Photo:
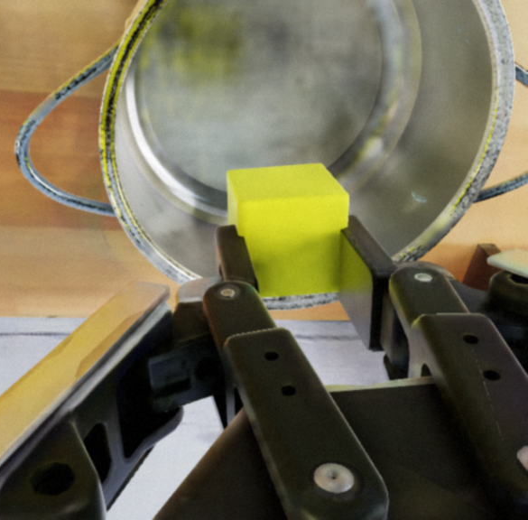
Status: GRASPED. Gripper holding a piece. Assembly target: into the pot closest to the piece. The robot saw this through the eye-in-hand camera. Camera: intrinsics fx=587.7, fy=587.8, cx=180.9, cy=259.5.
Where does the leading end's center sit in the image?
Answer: (274, 210)
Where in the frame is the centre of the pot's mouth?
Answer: (307, 141)
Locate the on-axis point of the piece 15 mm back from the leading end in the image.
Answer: (283, 229)
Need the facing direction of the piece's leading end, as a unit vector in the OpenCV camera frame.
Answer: [-0.03, -0.44, 0.90]
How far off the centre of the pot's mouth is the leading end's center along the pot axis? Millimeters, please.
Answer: 11.7 mm
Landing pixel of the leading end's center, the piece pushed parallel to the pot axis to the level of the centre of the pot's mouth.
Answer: (265, 194)
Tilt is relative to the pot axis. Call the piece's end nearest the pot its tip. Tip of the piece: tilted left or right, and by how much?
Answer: Right by 4°
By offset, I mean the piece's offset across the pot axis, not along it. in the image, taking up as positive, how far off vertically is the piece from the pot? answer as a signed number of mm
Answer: -17.7 mm
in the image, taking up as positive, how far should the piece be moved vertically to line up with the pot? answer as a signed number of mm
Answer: +17.7 mm
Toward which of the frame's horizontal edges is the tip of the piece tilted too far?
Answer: Toward the bottom edge
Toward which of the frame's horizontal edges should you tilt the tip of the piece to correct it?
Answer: Toward the top edge
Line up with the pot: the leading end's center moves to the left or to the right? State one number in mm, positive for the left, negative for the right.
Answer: -11.9
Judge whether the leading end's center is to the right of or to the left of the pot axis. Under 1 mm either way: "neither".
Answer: Left
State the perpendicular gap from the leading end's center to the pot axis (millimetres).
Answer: 21.3 mm
